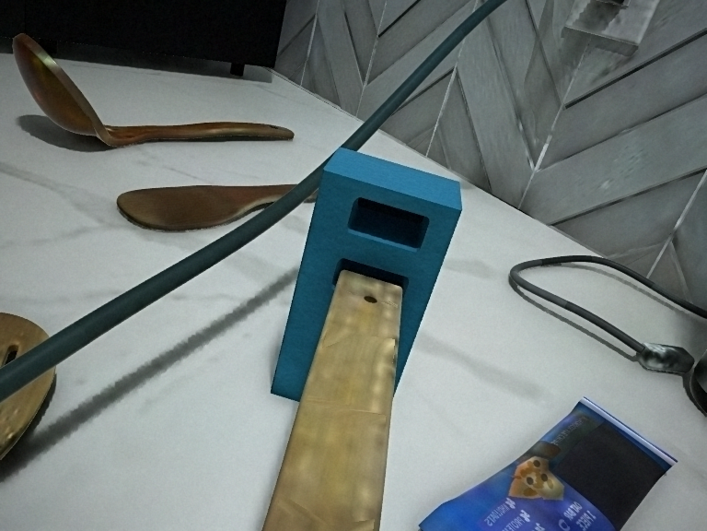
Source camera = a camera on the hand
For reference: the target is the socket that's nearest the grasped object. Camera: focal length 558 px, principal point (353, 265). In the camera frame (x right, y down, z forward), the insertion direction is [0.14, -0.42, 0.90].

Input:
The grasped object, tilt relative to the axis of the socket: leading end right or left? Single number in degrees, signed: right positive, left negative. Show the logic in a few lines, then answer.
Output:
Leading end at (369, 287)
50 mm back along its center line: (353, 360)
If it were straight, that would be at (349, 363)
The difference has a component of 2.7 px right
At about 3.35 px/mm, that's 2.7 / 3.35 = 0.8 mm
Its tail end leans asin(0.8 / 50) = 1° that way, so its leading end points left
Final answer: -1
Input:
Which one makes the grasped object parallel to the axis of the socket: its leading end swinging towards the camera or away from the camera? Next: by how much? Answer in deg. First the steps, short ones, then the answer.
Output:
Leading end at (369, 287)
50 mm back along its center line: (353, 360)
If it were straight, that would be at (349, 363)
The difference has a component of 3.9 px towards the camera
At about 2.77 px/mm, that's 3.9 / 2.77 = 1.4 mm
Its tail end leans asin(1.4 / 50) = 2° that way, so its leading end points away from the camera
Final answer: 2 degrees towards
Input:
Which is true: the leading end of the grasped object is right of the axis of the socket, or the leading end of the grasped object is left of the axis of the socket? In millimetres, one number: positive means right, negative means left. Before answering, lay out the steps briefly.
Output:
Leading end at (369, 287), socket at (369, 283)
Gap along the axis ≈ 7.3 mm
Pushed straight in, it lands at (371, 279)
Its miss has a component of 0.6 px right
Scale that way ≈ 2.55 px/mm
Offset = 0.6 / 2.55 = 0.2 mm
Final answer: 0.2
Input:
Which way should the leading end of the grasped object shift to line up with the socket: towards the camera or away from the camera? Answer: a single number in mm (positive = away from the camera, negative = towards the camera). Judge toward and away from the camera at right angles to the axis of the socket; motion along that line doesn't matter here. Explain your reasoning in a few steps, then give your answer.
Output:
Leading end at (369, 287), socket at (369, 283)
Gap along the axis ≈ 7.3 mm
Pushed straight in, it lands at (371, 279)
Its miss has a component of 5.0 px towards the camera
Scale that way ≈ 2.27 px/mm
Offset = 5.0 / 2.27 = 2.2 mm
Final answer: 2.2
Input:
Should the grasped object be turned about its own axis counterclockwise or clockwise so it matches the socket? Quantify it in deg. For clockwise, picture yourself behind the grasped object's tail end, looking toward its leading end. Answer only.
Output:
0 degrees
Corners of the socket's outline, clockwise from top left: (338, 256), (410, 278), (399, 309), (329, 289)
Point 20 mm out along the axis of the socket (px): (363, 308)
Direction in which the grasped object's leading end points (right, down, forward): [0.12, -0.40, 0.91]
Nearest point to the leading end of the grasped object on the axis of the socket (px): (367, 292)
